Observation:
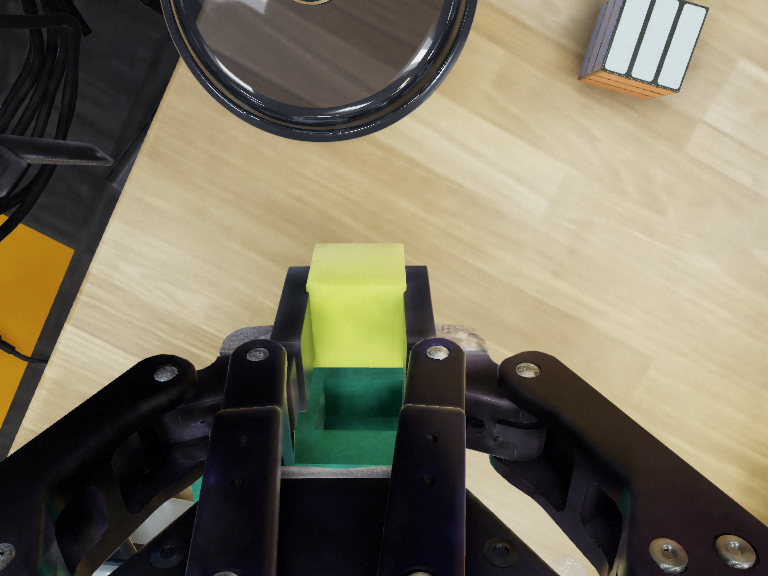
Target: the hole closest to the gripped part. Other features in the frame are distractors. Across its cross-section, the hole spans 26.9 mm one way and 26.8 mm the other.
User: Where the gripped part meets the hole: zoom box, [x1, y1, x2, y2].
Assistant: [190, 220, 480, 510]
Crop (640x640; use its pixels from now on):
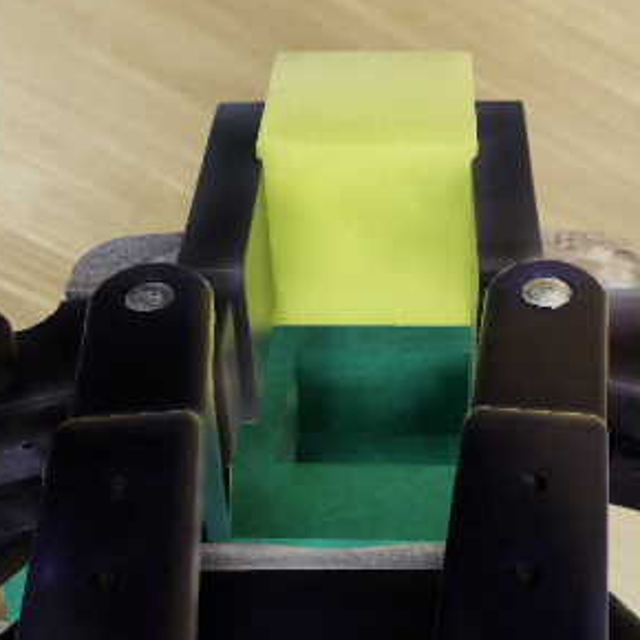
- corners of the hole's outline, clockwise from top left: [295, 350], [469, 352], [471, 465], [274, 462]
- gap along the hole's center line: 26 mm
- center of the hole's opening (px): [378, 404]

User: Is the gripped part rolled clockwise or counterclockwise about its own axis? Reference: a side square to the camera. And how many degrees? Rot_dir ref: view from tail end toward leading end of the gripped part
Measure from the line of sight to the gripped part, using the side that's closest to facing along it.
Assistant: clockwise, 3 degrees

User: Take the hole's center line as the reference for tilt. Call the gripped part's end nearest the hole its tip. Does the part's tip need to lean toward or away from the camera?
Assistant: It needs to lean toward the camera.

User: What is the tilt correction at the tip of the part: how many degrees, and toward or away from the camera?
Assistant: 3° toward the camera
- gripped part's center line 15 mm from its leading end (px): [371, 172]

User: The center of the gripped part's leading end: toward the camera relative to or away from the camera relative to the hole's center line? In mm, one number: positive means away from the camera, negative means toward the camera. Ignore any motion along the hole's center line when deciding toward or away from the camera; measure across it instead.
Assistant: -5
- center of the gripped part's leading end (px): [373, 269]

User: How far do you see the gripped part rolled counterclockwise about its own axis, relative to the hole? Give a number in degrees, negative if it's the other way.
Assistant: 1
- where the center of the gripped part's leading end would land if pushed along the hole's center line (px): [376, 426]
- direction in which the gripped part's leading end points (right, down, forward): [0.00, 0.87, 0.49]
